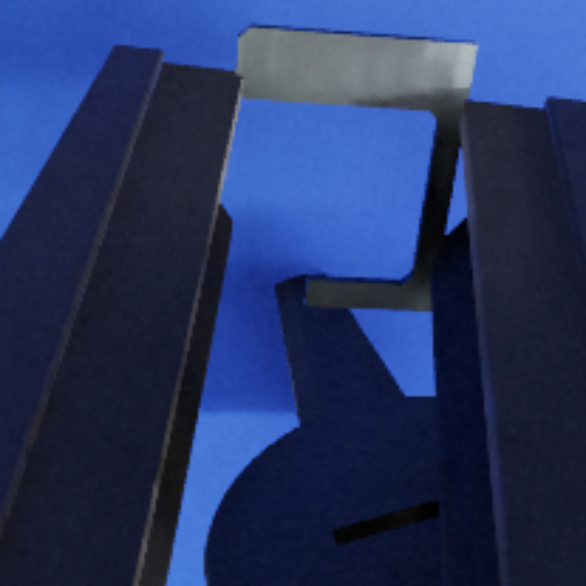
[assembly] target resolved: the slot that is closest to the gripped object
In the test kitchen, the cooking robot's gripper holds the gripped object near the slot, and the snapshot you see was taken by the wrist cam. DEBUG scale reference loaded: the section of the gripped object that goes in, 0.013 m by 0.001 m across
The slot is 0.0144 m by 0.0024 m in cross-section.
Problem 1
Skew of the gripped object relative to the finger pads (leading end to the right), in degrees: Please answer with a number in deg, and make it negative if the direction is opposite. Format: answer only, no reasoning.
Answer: 0
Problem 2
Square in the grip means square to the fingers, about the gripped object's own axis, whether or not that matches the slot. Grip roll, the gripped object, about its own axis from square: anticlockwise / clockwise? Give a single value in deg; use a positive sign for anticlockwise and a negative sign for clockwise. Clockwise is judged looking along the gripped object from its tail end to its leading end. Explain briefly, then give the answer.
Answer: Across its leading end, its midline runs from (304,303) to (430,309)
Square in the fingers, that would run from (304,298) to (432,313)
So it's rolled about 7° anticlockwise
Final answer: 7
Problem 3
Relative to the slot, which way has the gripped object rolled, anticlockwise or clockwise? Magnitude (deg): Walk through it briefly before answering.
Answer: Across its leading end, its midline runs from (304,303) to (430,309)
Matched to the slot, that would run from (305,308) to (429,304)
So it's rolled about 7° clockwise
Final answer: 7 degrees clockwise
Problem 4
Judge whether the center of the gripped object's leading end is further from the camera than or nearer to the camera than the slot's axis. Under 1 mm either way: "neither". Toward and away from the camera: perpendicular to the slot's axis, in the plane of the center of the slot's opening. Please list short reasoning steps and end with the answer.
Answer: Leading end at (368,306), slot at (399,519)
Gap along the axis ≈ 25.1 mm
Pushed straight in, it lands at (399,508)
Its miss has a component of 10.7 px further from the camera
Scale that way ≈ 6.79 px/mm
Offset = 10.7 / 6.79 = 1.6 mm
Final answer: further
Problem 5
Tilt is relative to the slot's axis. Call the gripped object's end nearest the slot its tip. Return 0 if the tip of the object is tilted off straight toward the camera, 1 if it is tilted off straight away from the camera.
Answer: 1
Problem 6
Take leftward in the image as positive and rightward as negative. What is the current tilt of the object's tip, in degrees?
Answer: 15°
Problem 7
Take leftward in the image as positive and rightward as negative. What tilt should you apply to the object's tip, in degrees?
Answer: -15°
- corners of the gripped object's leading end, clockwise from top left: (304,300), (430,306), (431,311), (304,306)
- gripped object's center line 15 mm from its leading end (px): (387,173)
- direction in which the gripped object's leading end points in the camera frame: [-0.11, 0.94, 0.33]
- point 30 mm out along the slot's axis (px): (361,271)
